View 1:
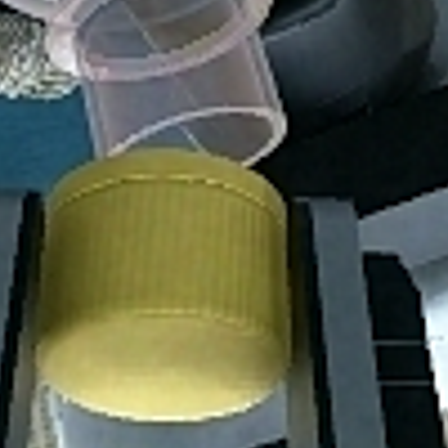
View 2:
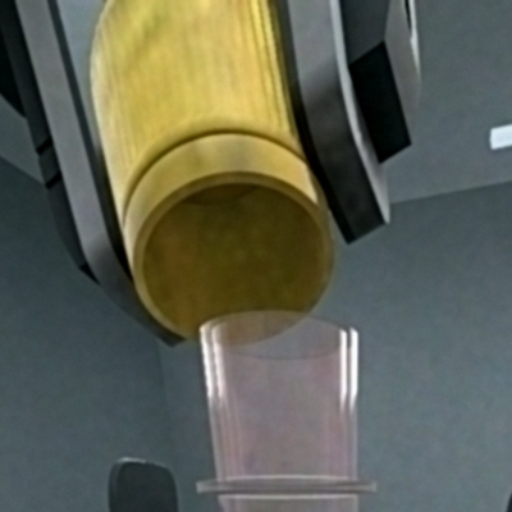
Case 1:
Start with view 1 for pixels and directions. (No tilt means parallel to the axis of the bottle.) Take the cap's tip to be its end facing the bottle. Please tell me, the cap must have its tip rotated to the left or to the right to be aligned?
To the left.
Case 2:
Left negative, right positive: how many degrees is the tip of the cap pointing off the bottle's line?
13.8°
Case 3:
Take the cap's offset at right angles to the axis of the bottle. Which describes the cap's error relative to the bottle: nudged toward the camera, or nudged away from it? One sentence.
It's nudged away from the camera.
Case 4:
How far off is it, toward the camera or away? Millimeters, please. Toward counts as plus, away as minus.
-1.8 mm
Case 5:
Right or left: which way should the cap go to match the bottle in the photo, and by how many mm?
Right, 5.8 mm
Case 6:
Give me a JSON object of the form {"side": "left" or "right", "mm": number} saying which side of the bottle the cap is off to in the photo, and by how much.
{"side": "left", "mm": 5.8}
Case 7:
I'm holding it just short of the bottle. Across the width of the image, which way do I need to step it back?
To the right.
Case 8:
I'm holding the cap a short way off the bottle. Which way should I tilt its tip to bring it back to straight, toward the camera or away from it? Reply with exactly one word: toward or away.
toward
